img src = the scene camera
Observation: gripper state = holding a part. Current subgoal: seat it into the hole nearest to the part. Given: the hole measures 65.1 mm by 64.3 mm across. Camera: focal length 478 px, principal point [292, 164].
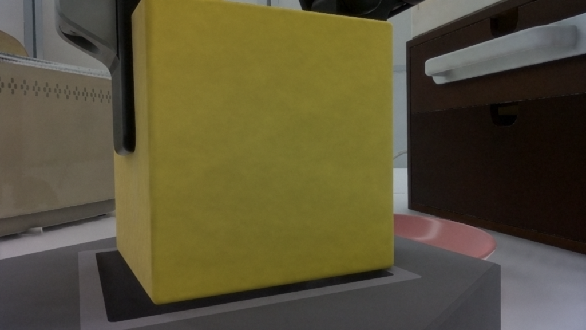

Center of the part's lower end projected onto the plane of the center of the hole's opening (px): [242, 260]
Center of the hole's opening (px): [227, 262]
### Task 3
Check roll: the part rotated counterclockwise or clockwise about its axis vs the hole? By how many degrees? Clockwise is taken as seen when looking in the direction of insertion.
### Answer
2° counterclockwise
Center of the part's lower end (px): [242, 258]
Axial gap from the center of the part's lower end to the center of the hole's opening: 0.6 mm
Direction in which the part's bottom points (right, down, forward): [0.01, 1.00, 0.04]
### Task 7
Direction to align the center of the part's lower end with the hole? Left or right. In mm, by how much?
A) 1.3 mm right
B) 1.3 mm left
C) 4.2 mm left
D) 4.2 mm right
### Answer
C
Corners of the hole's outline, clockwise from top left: [95, 252], [288, 231], [396, 275], [108, 323]
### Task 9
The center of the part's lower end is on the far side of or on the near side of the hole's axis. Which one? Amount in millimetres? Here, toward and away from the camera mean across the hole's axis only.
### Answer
1.7 mm to the far side
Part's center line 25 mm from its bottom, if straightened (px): [240, 168]
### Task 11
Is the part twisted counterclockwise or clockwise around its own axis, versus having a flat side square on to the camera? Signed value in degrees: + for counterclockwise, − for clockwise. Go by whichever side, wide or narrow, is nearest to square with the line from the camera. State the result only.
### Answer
21
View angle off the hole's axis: 76°
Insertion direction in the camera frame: [0.02, 1.00, 0.05]
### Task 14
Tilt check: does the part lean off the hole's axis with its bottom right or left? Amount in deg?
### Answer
1° left
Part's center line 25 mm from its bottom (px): [241, 168]
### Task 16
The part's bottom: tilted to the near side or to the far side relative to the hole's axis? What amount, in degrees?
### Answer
0°
